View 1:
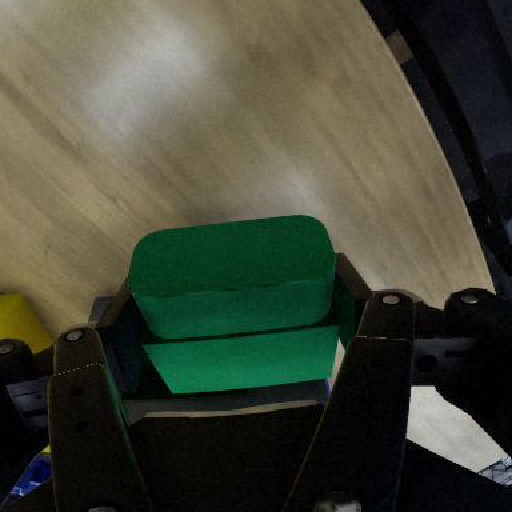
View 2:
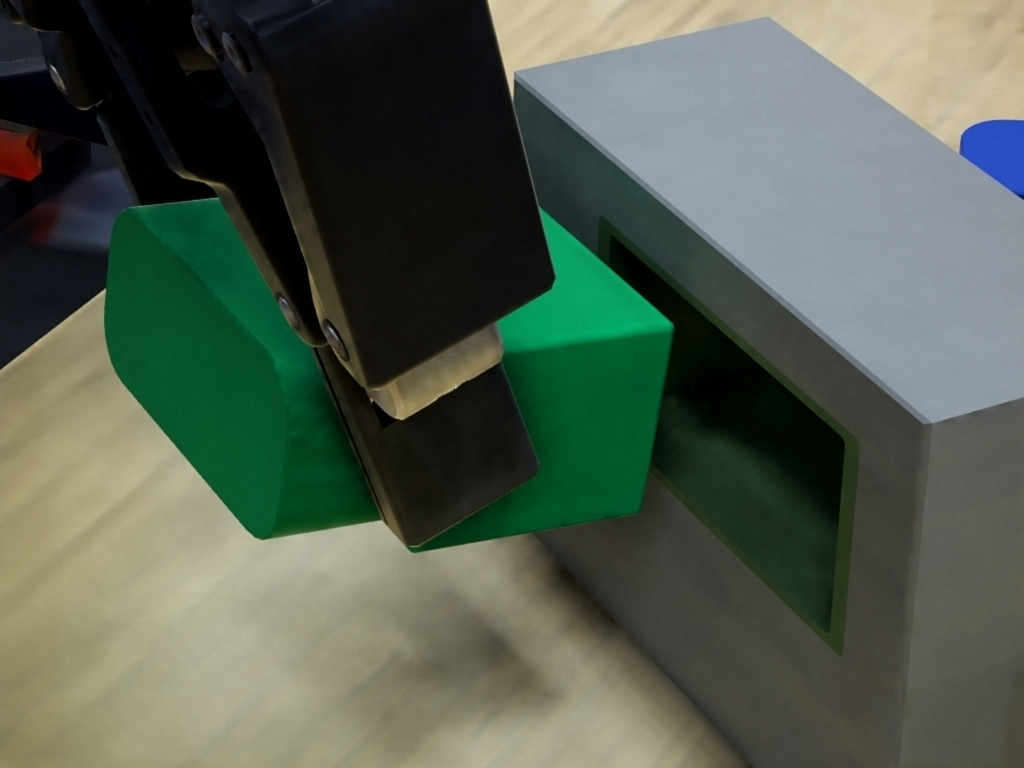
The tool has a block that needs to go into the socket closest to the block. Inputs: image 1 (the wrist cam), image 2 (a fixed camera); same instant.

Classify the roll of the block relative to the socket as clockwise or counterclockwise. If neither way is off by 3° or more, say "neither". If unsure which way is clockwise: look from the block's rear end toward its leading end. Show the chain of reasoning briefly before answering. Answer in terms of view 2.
Across its leading end, its midline runs from x=533, y=411 to x=563, y=226
Matched to the socket, that would run from x=533, y=412 to x=562, y=225
So it's rolled about 1° clockwise
=> neither
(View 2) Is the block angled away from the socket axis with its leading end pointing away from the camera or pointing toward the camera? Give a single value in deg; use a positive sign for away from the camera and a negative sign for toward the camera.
+6
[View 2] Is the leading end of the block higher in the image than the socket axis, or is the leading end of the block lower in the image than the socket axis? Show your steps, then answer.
Leading end at x=548, y=320, socket at x=715, y=427
Gap along the axis ≈ 9.1 mm
Pushed straight in, it lands at x=601, y=306
Its miss has a component of 145.9 px up in the image
Scale that way ≈ 6.84 px/mm
Offset = 145.9 / 6.84 = 21.3 mm
=> higher
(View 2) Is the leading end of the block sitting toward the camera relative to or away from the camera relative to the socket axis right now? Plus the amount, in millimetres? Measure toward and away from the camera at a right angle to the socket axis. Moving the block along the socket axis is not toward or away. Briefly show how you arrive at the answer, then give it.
View 2: leading end at x=548, y=320, socket at x=715, y=427
View 1: leading end at x=248, y=353, socket at x=172, y=367
Let g be the gap along the axis, d the offset away from view 2's camera, and s the offset downward in view 2
s ≈ -21.3 mm
In view 2 it looks 19.8 mm out along the axis: 0.89 g + 0.46 d + 0.01 s = 19.8
In view 1 it looks 30.6 mm across the axis (right is positive): 0.97 d - 0.24 s = 30.6
Solving: g = 8.9 mm, d = 26.3 mm
=> 26.3 mm away
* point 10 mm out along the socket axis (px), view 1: x=167, y=354
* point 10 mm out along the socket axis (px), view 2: x=655, y=444
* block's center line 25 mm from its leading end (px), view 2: x=400, y=340
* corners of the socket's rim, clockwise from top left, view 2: x=609, y=232, x=845, y=439, x=829, y=636, x=603, y=416
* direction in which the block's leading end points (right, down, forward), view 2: [0.86, -0.13, 0.49]
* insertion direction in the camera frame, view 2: [0.88, -0.23, 0.40]
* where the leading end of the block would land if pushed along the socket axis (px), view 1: x=249, y=366
